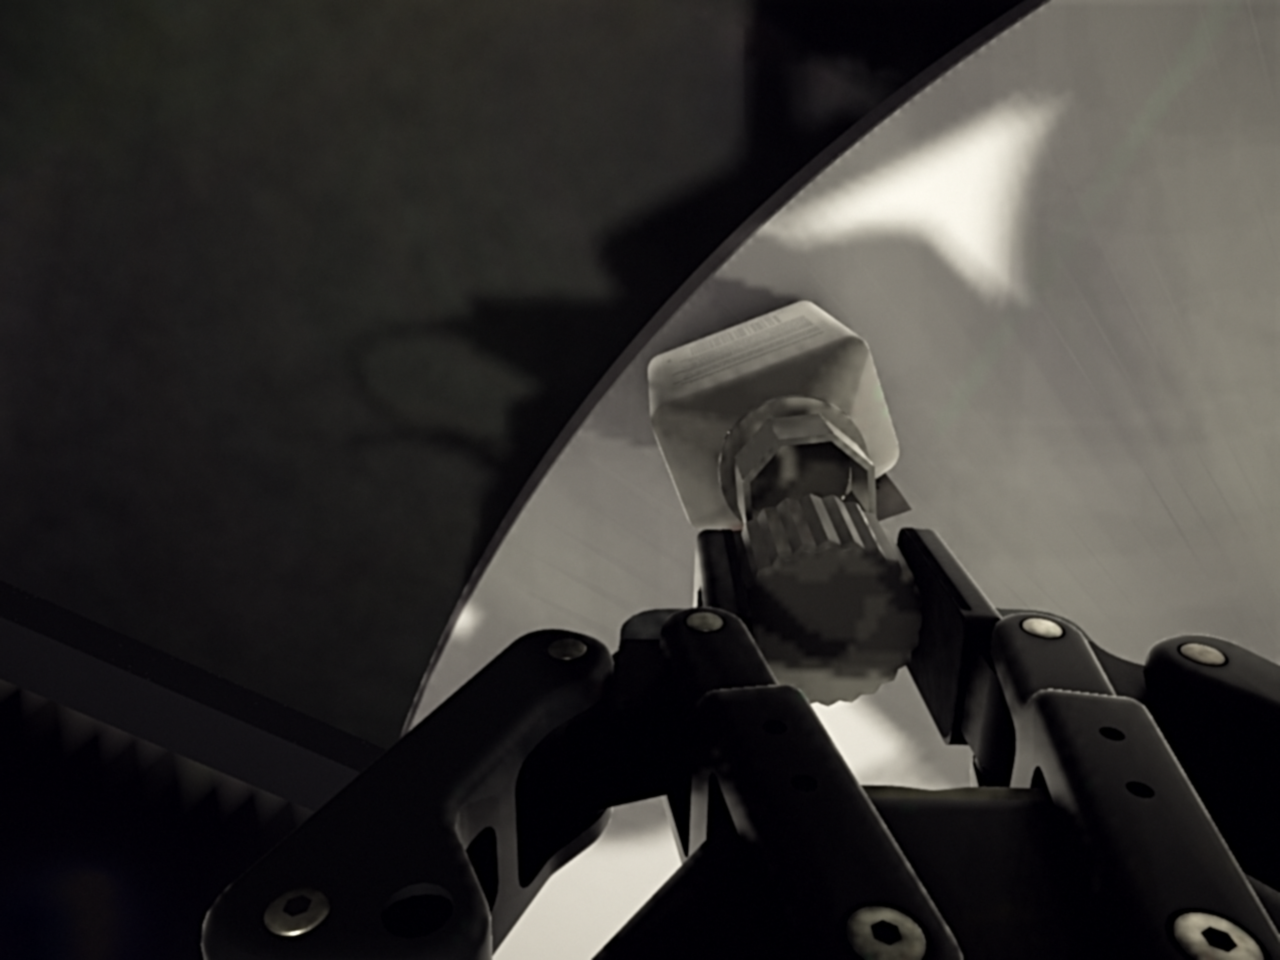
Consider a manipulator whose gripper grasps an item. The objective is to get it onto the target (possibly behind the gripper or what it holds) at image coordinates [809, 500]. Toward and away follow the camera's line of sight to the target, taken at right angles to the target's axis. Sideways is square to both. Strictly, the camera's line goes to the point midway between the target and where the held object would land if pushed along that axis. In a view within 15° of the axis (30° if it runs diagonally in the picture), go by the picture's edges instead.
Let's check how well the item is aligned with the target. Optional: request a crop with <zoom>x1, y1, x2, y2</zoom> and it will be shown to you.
<zoom>670, 300, 1000, 630</zoom>
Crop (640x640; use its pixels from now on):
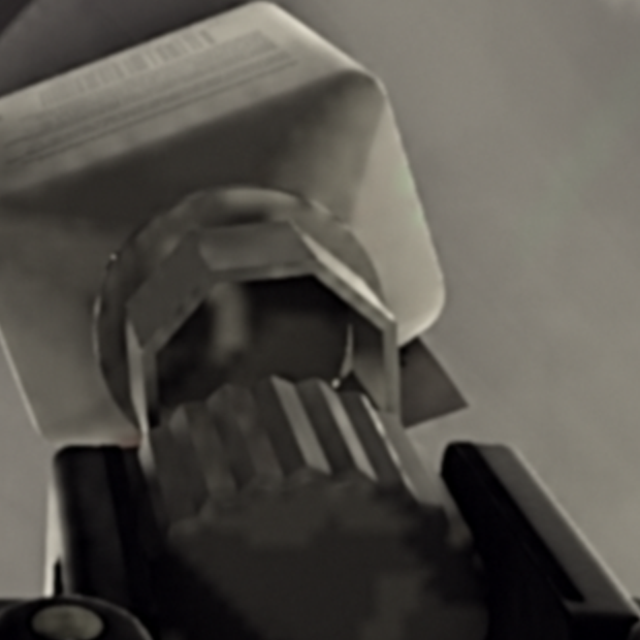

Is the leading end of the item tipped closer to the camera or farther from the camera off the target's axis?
closer

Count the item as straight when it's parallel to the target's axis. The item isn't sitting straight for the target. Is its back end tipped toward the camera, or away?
Away

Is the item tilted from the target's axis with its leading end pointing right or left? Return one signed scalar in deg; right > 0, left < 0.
2

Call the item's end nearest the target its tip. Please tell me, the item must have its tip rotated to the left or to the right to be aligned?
To the left.

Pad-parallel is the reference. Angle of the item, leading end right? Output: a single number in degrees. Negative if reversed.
-1

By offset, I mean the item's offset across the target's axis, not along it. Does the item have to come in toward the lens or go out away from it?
in

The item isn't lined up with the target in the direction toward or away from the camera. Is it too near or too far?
Too far

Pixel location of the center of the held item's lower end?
(270, 533)

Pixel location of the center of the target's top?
(271, 388)

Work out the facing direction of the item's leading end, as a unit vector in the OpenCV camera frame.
[0.00, -0.38, 0.92]

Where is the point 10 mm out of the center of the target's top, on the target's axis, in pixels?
(290, 423)

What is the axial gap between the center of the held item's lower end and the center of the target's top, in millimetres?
12.3 mm

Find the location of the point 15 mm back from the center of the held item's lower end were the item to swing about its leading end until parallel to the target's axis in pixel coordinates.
(301, 604)

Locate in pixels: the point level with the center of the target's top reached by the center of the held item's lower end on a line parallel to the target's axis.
(249, 483)

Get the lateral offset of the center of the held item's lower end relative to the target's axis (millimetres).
10.6 mm
